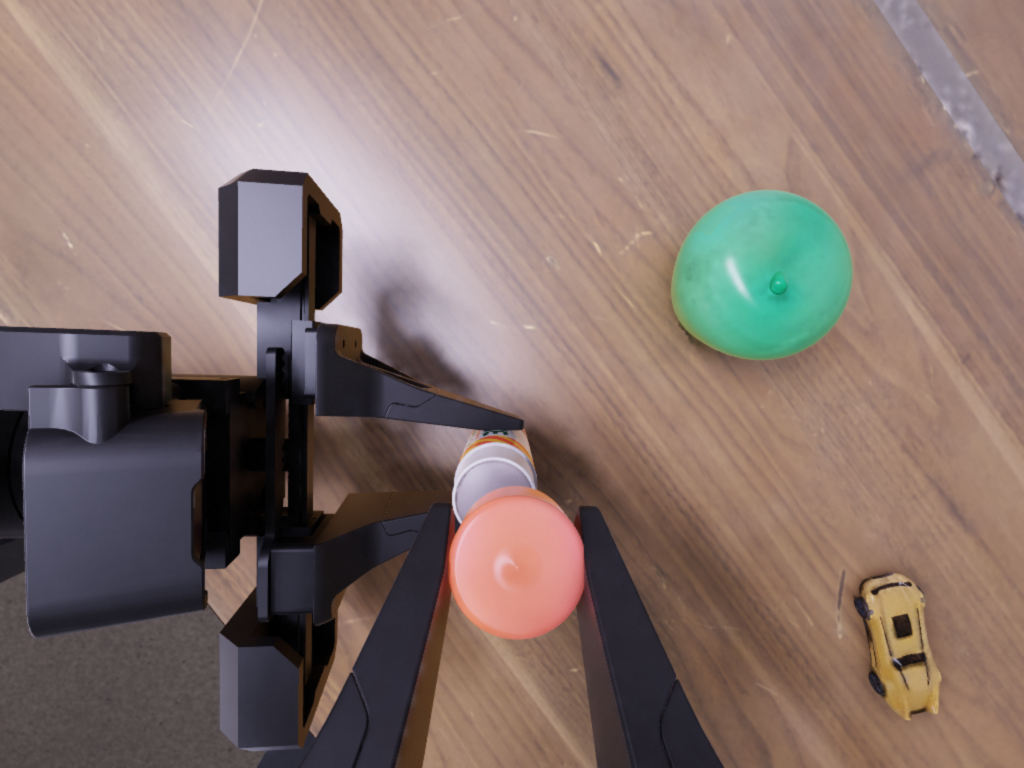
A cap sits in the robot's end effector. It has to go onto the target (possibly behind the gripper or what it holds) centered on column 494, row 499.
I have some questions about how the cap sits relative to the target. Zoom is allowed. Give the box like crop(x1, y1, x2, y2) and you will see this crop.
crop(380, 430, 640, 690)
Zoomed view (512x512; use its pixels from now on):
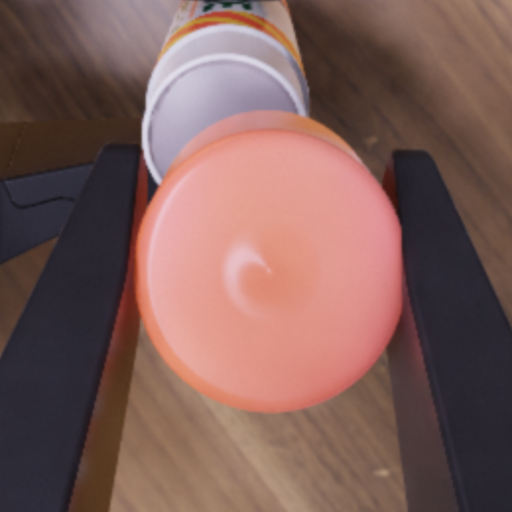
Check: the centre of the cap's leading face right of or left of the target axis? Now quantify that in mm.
5.5 mm right
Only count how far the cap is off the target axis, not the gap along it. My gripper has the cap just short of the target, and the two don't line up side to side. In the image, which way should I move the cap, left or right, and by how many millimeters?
Left, 5.5 mm
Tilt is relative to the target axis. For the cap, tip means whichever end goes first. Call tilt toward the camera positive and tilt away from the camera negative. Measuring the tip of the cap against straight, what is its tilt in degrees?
-11°
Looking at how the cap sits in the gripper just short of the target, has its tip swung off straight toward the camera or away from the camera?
Its tip has swung 11° away from the camera.
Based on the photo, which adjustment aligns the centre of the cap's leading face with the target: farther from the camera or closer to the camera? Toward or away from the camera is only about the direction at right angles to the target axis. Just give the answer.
closer
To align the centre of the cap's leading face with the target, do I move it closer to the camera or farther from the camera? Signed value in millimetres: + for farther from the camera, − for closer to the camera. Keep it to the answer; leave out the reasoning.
-2.8
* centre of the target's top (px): [225, 136]
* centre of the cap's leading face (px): [267, 225]
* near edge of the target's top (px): [225, 52]
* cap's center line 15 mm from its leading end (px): [269, 250]
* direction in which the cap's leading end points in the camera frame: [-0.01, 0.12, 0.99]
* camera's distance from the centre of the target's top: 15.6 cm
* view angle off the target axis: 16°
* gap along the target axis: 27.3 mm
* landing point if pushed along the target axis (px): [262, 155]
